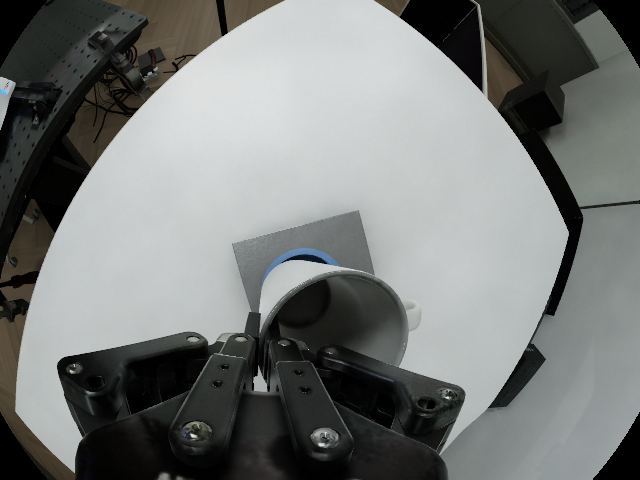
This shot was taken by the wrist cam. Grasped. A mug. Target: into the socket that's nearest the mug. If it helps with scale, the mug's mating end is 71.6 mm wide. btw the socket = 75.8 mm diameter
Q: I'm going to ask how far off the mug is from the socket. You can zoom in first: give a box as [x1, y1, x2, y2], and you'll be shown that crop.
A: [200, 210, 370, 380]
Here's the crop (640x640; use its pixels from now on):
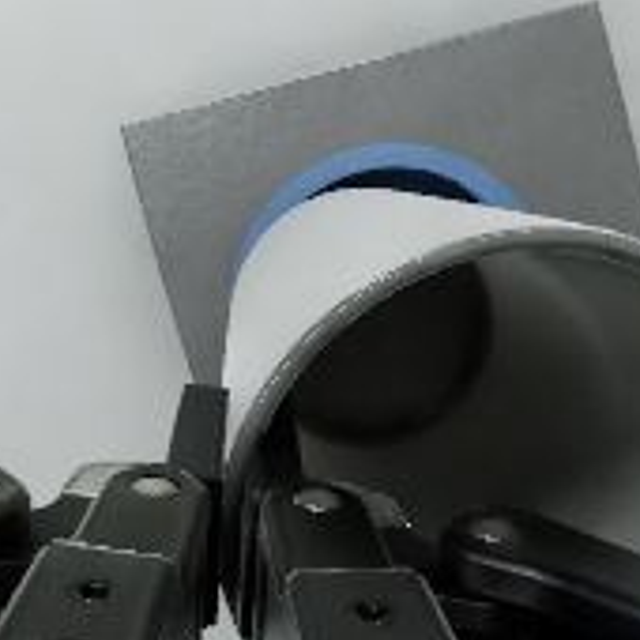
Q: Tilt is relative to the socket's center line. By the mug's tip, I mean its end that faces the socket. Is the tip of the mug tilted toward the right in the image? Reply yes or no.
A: no
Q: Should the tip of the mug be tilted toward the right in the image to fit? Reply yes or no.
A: yes
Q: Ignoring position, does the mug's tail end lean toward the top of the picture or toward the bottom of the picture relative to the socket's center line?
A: Down
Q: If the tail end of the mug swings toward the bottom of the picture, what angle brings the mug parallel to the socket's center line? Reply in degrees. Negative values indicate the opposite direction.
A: -2
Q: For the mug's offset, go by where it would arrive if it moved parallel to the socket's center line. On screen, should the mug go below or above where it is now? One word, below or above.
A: above
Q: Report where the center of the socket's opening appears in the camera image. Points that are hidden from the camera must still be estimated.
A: (395, 307)
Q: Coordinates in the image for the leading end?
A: (363, 318)
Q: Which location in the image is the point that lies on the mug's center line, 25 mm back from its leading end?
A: (381, 343)
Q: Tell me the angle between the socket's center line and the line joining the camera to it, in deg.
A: 13
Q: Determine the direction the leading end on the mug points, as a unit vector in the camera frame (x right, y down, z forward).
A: [-0.26, -0.02, 0.96]
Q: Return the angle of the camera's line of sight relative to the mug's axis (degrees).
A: 17
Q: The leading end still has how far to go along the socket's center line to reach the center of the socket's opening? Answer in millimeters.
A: Unclear when looking along the axis: roughly 0 to 16 mm. A look from the side would settle it.
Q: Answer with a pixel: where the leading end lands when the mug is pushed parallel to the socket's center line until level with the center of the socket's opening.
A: (361, 315)
